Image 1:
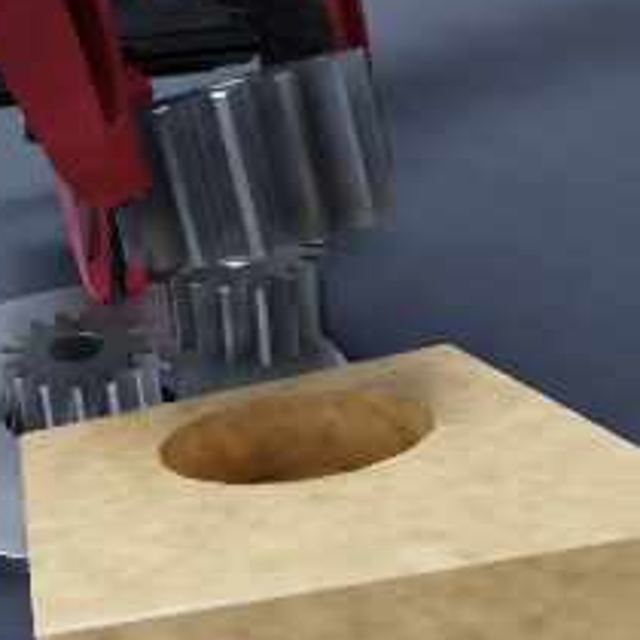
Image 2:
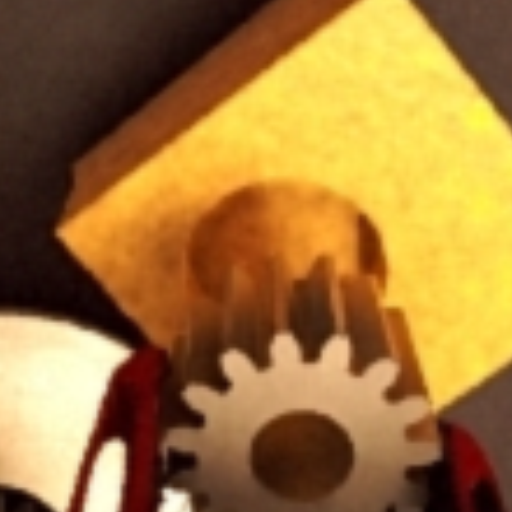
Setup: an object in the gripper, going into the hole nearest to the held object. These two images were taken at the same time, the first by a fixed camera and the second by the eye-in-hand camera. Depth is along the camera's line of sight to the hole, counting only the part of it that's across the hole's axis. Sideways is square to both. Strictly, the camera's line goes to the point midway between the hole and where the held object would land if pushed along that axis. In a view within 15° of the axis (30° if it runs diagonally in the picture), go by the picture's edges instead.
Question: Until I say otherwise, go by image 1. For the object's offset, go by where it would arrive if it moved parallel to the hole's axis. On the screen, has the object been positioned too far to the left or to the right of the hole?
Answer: It has been positioned too far to the right.
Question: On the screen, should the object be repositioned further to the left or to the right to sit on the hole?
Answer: It should be repositioned further to the left.
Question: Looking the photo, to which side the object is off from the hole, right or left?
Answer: Right
